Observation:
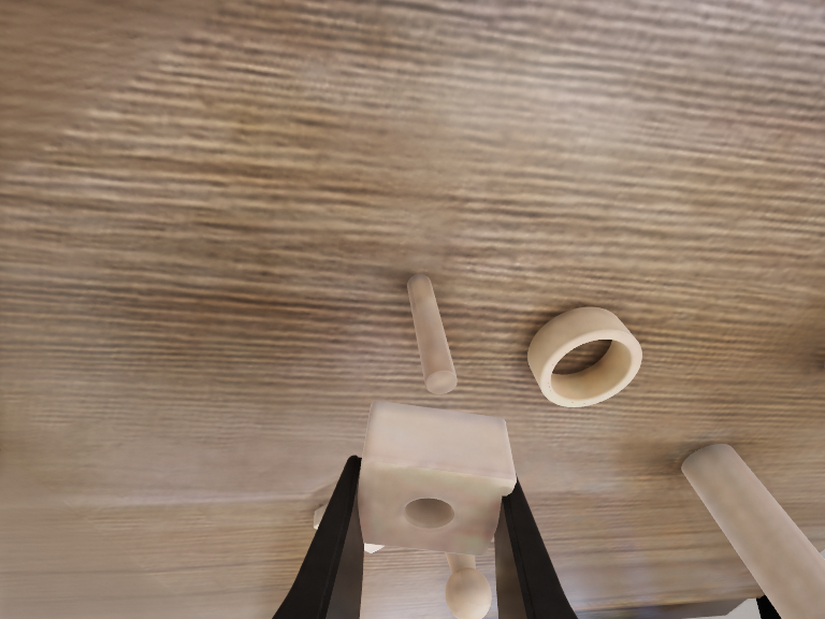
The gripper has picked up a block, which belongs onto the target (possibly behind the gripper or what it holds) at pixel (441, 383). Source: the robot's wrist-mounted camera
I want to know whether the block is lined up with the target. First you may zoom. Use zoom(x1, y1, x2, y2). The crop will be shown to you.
zoom(320, 370, 540, 590)
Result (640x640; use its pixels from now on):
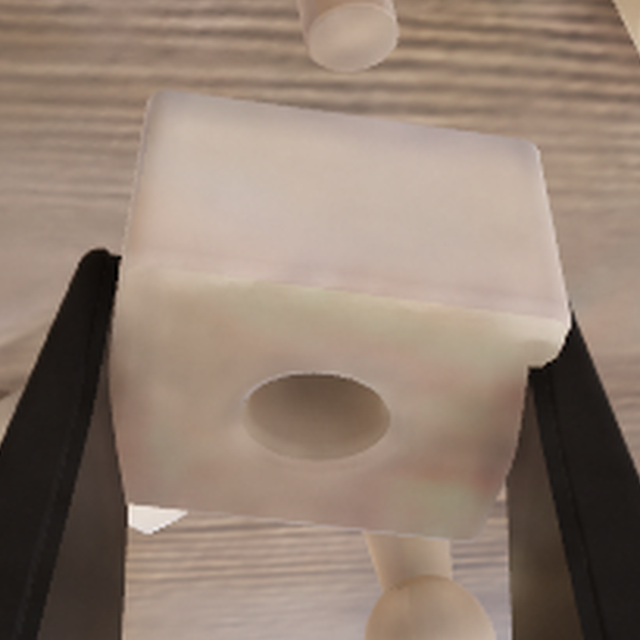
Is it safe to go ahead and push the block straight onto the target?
Not yet. Swing the block's rear end 8 degrees right and 4 degrees away from the camera, pivoting on its leading end. Move the block 0.62 cm right and 0.27 cm towards the camera. Then guide it straight on.
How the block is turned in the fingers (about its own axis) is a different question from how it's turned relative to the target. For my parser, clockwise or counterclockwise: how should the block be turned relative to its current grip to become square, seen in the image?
counterclockwise
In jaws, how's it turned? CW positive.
+10°
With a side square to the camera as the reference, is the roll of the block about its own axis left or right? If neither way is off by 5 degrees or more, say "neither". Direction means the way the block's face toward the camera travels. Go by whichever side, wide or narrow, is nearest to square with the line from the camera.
Right
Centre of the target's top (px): (353, 40)
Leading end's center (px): (318, 237)
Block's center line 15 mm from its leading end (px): (317, 410)
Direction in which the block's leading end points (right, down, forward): [0.04, -0.54, 0.84]
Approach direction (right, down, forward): [-0.11, -0.57, 0.81]
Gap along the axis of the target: 1.79 cm
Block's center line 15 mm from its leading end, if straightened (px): (348, 415)
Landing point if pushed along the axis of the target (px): (290, 73)
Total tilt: 9 degrees
